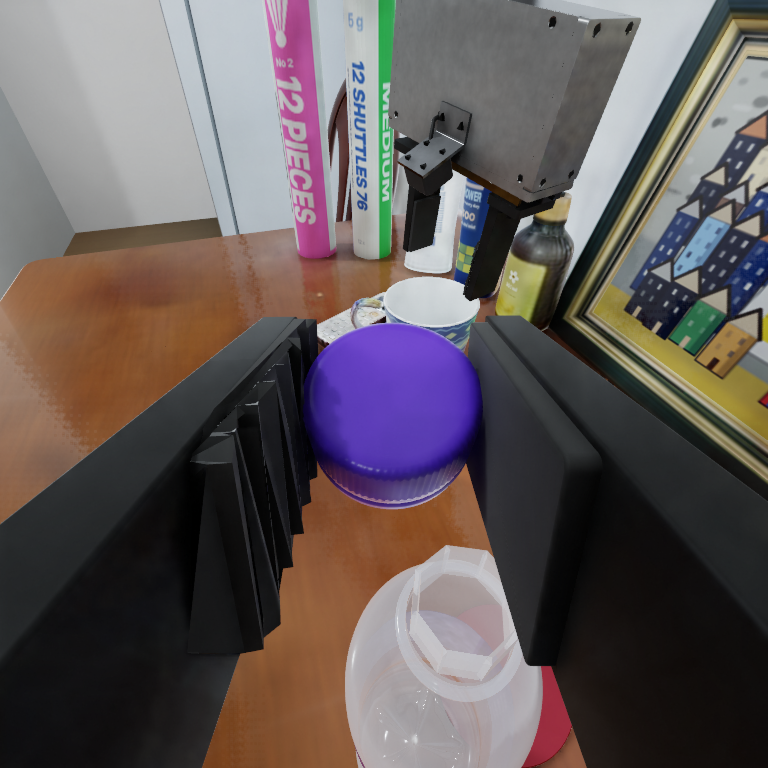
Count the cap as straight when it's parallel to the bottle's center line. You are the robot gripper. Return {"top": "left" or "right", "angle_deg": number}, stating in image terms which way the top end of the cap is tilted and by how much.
{"top": "right", "angle_deg": 2.9}
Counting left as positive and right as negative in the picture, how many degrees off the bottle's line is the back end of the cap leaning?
-2.9°
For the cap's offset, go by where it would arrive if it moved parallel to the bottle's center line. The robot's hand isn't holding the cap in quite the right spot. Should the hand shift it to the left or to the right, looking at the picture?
It should shift it to the right.
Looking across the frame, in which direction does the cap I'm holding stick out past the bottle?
To the left.
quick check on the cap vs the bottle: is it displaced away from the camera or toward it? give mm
away from the camera, 14.0 mm
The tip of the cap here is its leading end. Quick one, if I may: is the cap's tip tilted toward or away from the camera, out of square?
Away
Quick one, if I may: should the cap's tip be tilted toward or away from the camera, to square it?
Toward
